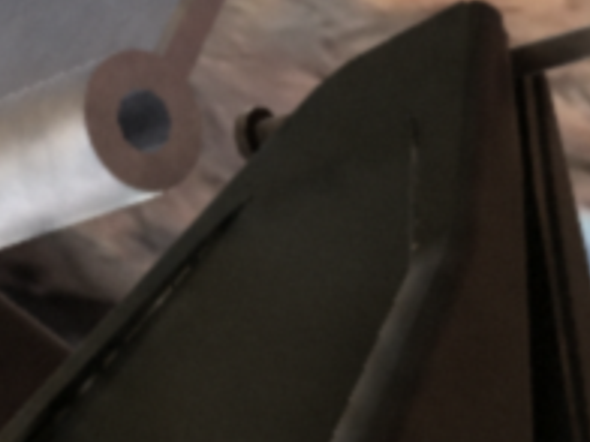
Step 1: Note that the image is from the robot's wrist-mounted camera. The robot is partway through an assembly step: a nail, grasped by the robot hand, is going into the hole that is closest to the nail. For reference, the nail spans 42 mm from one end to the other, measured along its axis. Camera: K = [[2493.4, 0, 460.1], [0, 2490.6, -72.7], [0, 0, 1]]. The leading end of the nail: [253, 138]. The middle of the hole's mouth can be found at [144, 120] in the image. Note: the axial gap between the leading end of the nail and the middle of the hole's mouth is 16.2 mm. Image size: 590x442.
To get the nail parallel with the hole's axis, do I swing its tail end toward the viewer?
Yes
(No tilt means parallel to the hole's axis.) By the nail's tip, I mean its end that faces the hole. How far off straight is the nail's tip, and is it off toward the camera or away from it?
10.4°, toward the camera
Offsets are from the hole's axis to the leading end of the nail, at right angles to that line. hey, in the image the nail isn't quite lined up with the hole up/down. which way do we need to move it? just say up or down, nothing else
up
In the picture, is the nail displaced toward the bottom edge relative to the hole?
Yes
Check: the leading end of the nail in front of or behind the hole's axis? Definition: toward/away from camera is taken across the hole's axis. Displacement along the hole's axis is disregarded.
In front
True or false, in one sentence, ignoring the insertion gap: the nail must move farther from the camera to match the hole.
True, it must move farther from the camera.
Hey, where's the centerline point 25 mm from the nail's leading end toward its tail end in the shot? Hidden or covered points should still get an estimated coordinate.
[563, 49]
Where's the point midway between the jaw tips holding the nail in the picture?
[337, 134]
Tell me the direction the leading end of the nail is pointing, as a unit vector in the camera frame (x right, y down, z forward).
[-0.80, 0.26, 0.53]
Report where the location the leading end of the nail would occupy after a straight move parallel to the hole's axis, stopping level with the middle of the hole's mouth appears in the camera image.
[109, 188]
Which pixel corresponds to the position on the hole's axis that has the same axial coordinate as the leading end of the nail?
[287, 66]
